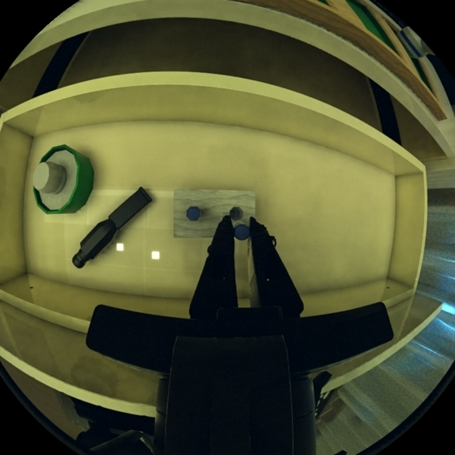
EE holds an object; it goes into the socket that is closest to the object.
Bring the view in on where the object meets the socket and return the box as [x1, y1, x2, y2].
[180, 190, 280, 290]
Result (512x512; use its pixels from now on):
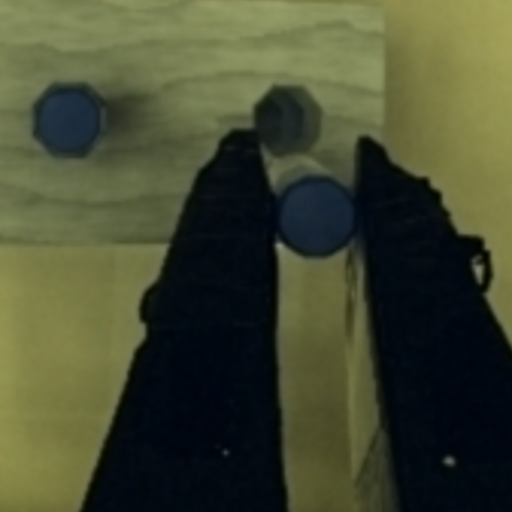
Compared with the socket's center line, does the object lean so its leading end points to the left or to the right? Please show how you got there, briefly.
Leading end at [294, 184]
30 mm back along its center line: [307, 204]
If it were straight, that would be at [352, 202]
The difference has a component of 43.1 px to the left
At about 8.29 px/mm, that's 43.1 / 8.29 = 5.2 mm
Its rear end leans asin(5.2 / 30) = 10° that way, so its leading end points to the right
Answer: right
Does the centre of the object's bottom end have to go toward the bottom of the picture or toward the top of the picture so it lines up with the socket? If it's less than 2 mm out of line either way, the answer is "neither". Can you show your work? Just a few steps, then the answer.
Leading end at [294, 184], socket at [288, 121]
Gap along the axis ≈ 1.1 mm
Pushed straight in, it lands at [293, 183]
Its miss has a component of 62.1 px toward the bottom of the picture
Scale that way ≈ 6.79 px/mm
Offset = 62.1 / 6.79 = 9.1 mm
Answer: up
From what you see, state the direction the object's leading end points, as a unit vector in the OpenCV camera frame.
[0.00, -0.08, 1.00]
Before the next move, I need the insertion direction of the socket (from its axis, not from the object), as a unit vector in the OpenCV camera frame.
[-0.17, -0.08, 0.98]
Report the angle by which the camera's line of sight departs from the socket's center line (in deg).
13°
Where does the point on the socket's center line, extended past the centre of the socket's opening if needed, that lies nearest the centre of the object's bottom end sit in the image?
[289, 121]
